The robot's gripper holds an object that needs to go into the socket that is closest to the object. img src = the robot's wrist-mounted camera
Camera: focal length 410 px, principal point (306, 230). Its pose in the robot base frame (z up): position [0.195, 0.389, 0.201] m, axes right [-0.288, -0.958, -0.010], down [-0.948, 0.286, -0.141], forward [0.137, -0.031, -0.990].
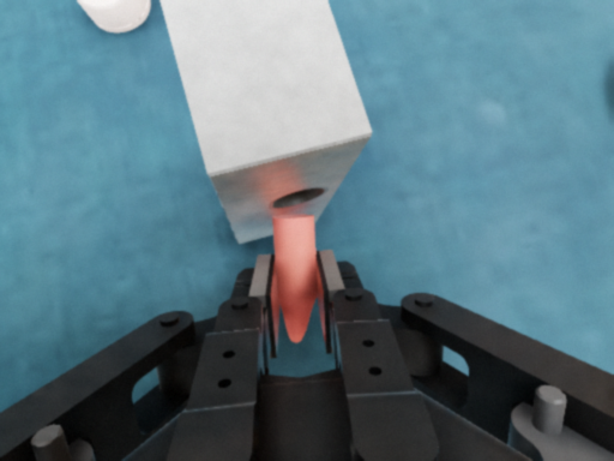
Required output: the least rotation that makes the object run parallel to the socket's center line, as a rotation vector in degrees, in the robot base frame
[0, 15, 14]
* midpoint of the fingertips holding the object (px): (297, 283)
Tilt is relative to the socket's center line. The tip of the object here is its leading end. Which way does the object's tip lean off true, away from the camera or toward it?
Toward
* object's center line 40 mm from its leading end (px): (298, 321)
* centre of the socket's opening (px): (298, 198)
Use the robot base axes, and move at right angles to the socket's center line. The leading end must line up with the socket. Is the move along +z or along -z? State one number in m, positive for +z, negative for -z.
+0.0128
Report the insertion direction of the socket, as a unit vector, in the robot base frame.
[1.00, 0.00, 0.00]
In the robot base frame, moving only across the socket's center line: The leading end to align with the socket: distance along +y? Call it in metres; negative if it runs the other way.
-0.0033
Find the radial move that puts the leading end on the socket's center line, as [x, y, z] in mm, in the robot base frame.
[0.0, -3.3, 12.8]
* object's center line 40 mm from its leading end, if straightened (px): (324, 323)
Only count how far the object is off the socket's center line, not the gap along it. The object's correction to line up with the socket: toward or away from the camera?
Toward
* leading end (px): (292, 216)
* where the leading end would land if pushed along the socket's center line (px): (290, 208)
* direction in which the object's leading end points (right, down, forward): [-0.05, -0.99, -0.12]
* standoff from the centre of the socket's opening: 0.0031 m
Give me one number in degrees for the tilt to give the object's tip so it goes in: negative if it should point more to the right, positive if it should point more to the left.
+13.9°
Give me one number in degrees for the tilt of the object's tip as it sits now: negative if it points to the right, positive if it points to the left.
-13.9°
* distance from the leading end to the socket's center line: 0.0132 m
